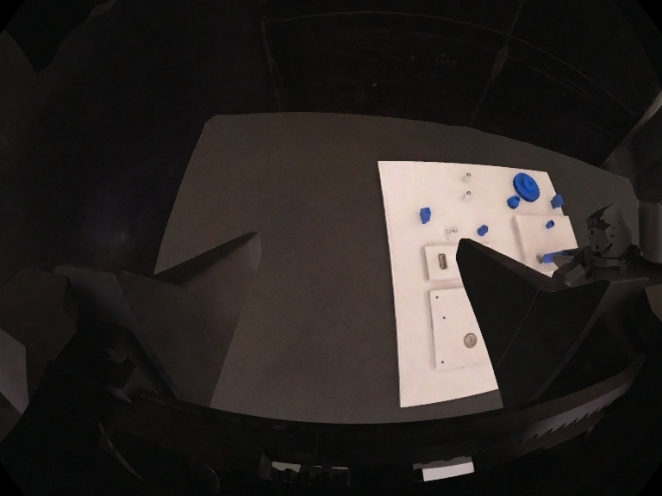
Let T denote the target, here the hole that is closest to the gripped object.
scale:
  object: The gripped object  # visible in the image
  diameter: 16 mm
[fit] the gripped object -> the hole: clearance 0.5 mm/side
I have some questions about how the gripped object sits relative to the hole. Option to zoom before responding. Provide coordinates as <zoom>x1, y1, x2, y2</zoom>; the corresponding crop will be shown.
<zoom>500, 210, 600, 310</zoom>
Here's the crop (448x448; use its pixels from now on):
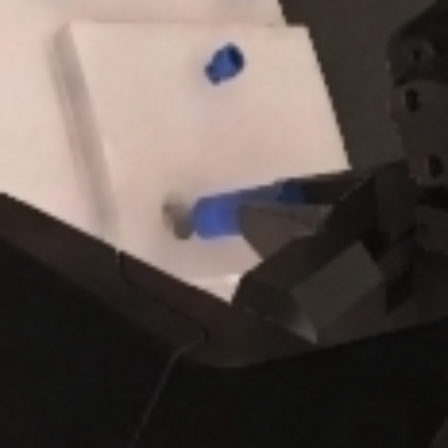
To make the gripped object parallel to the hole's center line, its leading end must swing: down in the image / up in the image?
down
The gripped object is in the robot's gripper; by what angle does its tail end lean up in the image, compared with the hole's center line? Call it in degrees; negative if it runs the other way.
-12.0
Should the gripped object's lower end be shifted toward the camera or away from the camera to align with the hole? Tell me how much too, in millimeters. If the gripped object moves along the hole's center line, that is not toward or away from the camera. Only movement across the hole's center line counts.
toward, 1.5 mm
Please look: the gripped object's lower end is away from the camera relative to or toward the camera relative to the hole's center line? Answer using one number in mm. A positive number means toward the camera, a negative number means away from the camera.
-1.5
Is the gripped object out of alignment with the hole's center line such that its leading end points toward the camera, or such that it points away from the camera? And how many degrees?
Can't tell exactly from this view: probably between 21.0 degrees toward and 11.0 degrees away. I'd look again from closer, or from another side.
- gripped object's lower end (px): x=205, y=218
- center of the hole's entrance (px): x=179, y=217
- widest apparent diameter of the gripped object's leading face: 43 px
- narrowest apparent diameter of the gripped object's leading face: 29 px
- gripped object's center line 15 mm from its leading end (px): x=230, y=214
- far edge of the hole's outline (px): x=192, y=210
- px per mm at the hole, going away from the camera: 1.7
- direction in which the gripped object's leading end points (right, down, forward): [0.05, 0.13, 0.99]
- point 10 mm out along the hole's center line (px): x=195, y=208
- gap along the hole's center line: 11.6 mm
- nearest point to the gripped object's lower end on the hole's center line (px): x=197, y=206
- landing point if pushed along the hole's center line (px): x=187, y=228
